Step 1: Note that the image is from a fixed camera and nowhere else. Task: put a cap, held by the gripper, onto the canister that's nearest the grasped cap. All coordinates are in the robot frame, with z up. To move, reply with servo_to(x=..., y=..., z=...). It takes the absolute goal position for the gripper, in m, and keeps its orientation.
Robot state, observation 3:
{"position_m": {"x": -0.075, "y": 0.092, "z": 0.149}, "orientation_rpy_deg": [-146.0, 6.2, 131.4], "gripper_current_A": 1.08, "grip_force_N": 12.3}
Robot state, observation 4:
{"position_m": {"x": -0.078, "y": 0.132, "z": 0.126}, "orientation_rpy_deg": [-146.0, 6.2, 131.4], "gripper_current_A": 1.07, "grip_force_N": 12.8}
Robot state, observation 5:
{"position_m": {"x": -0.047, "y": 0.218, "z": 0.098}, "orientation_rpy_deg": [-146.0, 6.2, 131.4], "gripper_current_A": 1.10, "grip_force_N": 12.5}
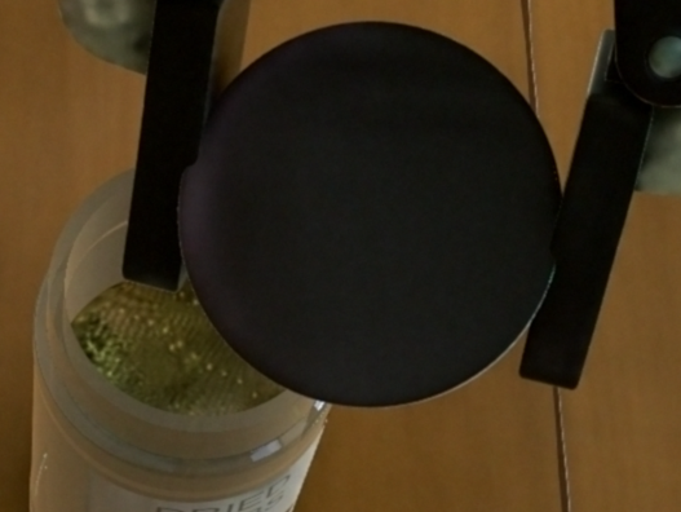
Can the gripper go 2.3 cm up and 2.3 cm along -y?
servo_to(x=-0.047, y=0.195, z=0.121)
